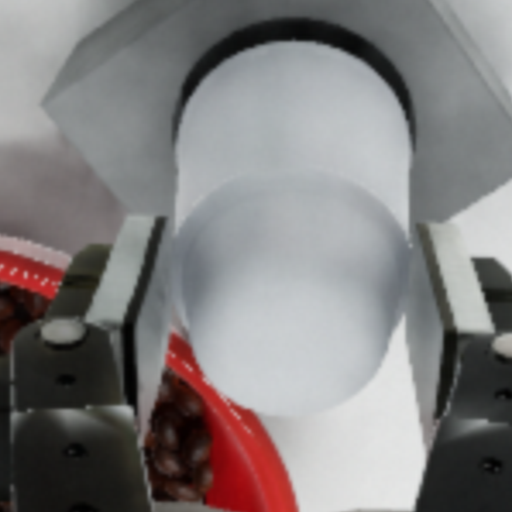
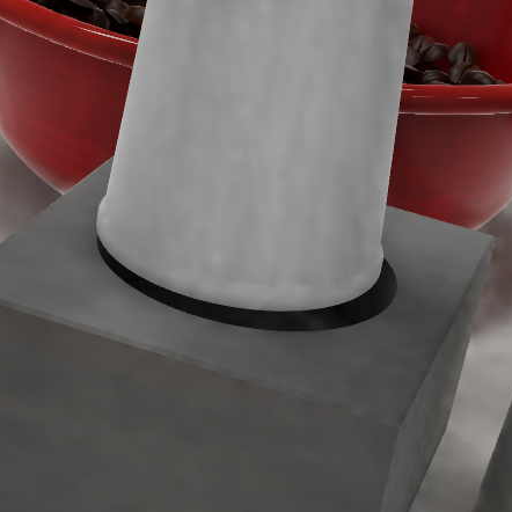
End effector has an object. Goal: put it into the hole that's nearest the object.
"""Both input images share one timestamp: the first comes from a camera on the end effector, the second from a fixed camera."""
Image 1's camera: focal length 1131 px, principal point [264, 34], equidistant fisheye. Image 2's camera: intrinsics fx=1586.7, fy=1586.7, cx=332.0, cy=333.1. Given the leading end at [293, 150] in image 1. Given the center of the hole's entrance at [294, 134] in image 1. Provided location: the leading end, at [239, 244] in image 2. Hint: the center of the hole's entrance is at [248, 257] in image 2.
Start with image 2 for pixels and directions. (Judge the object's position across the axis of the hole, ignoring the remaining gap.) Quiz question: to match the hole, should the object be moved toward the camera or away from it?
Toward it

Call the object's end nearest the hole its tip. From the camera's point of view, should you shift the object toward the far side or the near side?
The near side

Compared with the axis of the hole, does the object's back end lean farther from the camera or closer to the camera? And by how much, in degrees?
0°
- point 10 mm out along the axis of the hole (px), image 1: [293, 155]
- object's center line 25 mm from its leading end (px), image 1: [292, 207]
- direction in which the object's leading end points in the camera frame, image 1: [0.03, -0.31, 0.95]
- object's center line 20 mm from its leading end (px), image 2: [259, 128]
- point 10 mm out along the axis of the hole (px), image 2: [259, 200]
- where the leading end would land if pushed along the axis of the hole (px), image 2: [238, 249]
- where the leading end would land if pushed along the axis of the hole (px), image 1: [293, 148]

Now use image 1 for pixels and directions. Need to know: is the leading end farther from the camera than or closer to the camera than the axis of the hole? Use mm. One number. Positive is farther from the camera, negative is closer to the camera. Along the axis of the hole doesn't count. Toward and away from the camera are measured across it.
2.9

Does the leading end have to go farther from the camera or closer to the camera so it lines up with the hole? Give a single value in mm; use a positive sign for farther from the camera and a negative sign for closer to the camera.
-2.9
